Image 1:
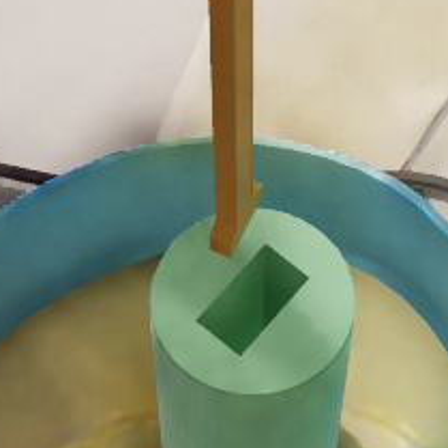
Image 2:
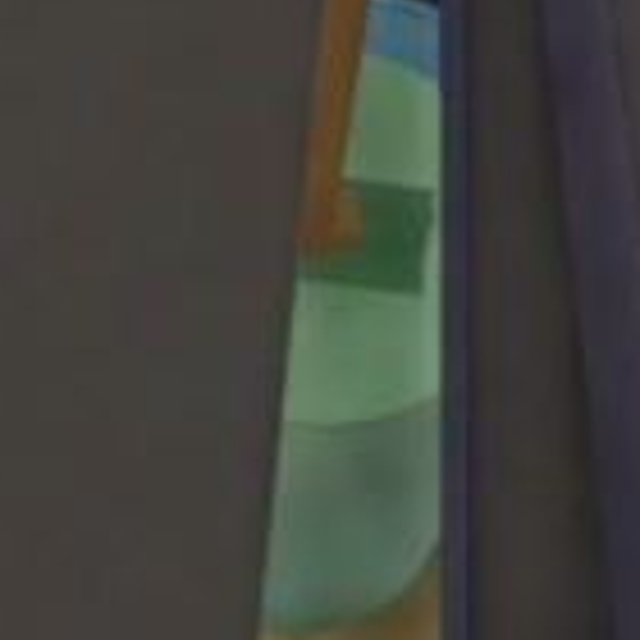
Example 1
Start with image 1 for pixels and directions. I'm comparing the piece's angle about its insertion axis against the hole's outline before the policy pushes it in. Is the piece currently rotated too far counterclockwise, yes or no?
Yes.
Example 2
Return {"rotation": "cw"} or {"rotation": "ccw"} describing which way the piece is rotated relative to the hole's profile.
{"rotation": "ccw"}
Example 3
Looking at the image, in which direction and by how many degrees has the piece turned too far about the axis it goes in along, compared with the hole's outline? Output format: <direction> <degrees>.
counterclockwise 14.7
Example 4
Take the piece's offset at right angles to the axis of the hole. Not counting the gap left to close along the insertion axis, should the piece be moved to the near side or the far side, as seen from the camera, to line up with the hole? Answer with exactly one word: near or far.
near
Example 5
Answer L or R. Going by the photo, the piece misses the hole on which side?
L
